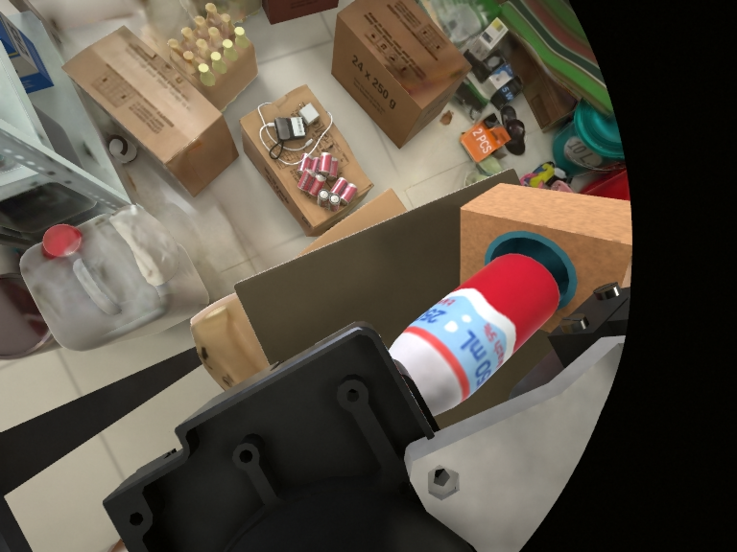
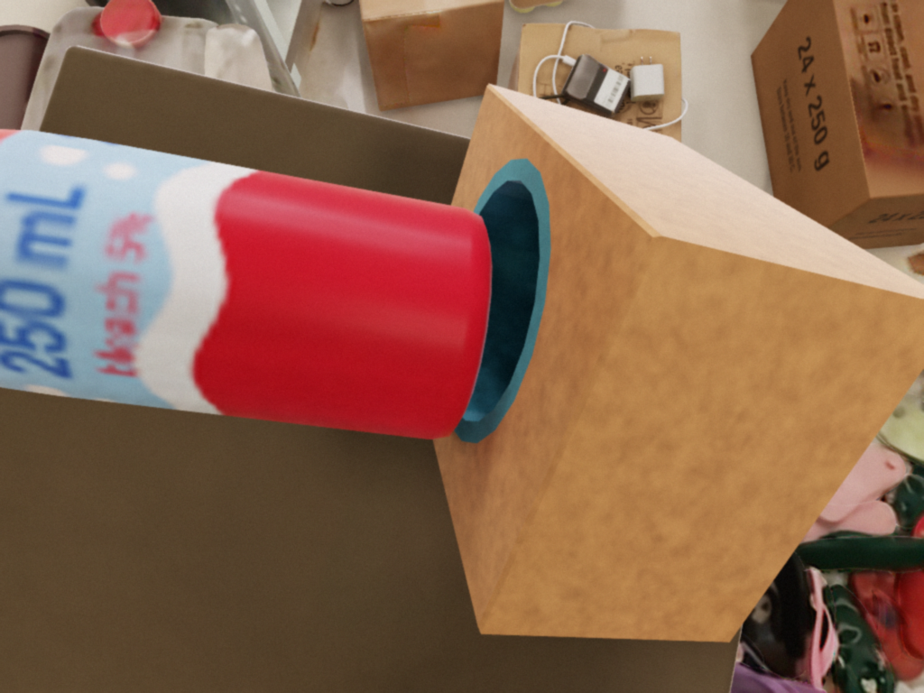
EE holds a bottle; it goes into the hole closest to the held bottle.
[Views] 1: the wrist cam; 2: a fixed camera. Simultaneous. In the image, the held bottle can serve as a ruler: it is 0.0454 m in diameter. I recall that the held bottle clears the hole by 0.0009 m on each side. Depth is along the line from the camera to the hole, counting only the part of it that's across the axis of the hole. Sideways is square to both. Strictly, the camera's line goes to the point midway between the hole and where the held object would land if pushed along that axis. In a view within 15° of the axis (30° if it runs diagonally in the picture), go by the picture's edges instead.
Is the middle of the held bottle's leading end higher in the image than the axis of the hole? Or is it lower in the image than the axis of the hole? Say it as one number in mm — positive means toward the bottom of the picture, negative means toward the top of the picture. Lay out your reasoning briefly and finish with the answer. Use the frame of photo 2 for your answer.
Leading end at (466, 327), hole at (486, 301)
Gap along the axis ≈ 2.5 mm
Pushed straight in, it lands at (478, 329)
Its miss has a component of 29.4 px toward the bottom of the picture
Scale that way ≈ 5.06 px/mm
Offset = 29.4 / 5.06 = 5.8 mm
So: 5.8

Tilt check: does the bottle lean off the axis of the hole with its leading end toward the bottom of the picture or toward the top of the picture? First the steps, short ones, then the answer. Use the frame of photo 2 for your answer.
Leading end at (466, 327)
50 mm back along its center line: (203, 287)
If it were straight, that would be at (200, 280)
The difference has a component of 7.6 px toward the bottom of the picture
At about 5.54 px/mm, that's 7.6 / 5.54 = 1.4 mm
Its tail end leans asin(1.4 / 50) = 2° that way, so its leading end points toward the top of the picture
So: up

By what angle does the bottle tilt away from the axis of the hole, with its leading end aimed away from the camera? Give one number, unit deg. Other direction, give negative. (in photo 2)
-7

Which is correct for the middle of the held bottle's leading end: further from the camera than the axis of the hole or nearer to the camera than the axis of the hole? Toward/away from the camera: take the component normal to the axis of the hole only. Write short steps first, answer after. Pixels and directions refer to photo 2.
Photo 2: leading end at (466, 327), hole at (486, 301)
Photo 1: leading end at (524, 284), hole at (526, 273)
Let g be the gap along the axis, d the offset away from photo 2's camera, and s the offset downward in photo 2
s ≈ 5.8 mm
In photo 2 it looks 2.9 mm out along the axis: 0.95 g + 0.33 d - 0.01 s = 2.9
In photo 1 it looks 3.7 mm across the axis (down is positive): -0.57 d + 0.82 s = 3.7
Solving: g = 2.5 mm, d = 1.9 mm
So: further
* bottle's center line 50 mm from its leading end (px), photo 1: (472, 329)
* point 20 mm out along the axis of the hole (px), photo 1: (509, 289)
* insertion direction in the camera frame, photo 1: [0.72, -0.46, 0.52]
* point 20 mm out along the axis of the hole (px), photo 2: (387, 282)
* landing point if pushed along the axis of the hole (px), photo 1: (526, 282)

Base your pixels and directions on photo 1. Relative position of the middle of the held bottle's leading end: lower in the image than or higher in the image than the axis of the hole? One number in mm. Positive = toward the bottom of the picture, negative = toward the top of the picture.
3.7

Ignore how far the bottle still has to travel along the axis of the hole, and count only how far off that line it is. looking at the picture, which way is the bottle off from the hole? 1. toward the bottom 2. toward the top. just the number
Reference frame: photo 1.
1
